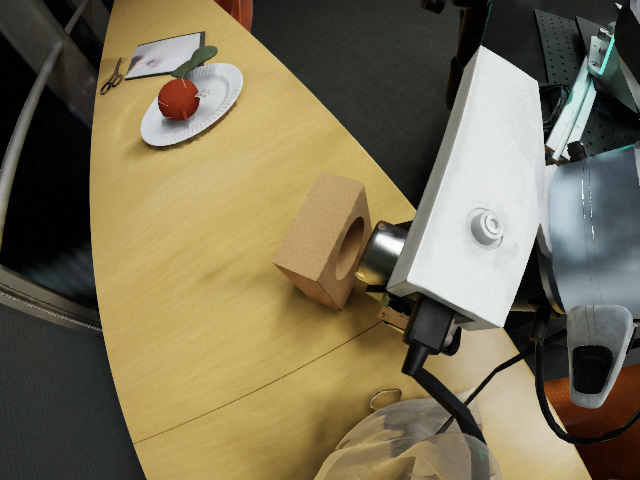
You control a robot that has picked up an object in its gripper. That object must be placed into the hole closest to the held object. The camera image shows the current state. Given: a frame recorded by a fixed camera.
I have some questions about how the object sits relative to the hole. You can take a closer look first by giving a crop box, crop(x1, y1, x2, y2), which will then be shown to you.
crop(300, 170, 450, 320)
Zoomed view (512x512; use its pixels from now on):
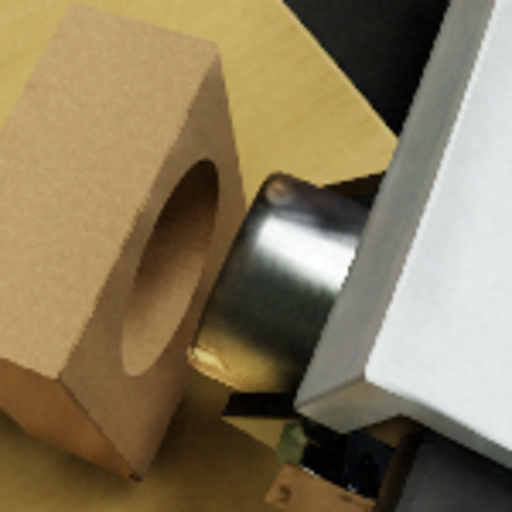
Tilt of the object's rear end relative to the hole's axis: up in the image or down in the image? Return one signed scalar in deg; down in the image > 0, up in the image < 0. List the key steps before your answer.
Leading end at (228, 264)
20 mm back along its center line: (296, 296)
If it were straight, that would be at (297, 290)
The difference has a component of 6.0 px down in the image
At about 3.81 px/mm, that's 6.0 / 3.81 = 1.6 mm
Its rear end leans asin(1.6 / 20) = 5° that way, so its leading end points up in the image
Answer: 5
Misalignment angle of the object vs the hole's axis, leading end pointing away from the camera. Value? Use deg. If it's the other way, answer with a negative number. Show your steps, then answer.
If it were straight, the object would be seen about 77° from end-on
It's seen about 87° from end-on
Its rear end leans 87 - 77 = 10° away from the camera, so its leading end points towards the camera
Answer: -10
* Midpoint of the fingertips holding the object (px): (288, 315)
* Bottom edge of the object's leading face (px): (183, 361)
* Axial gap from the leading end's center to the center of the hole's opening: 10.9 mm
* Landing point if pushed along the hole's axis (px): (190, 251)
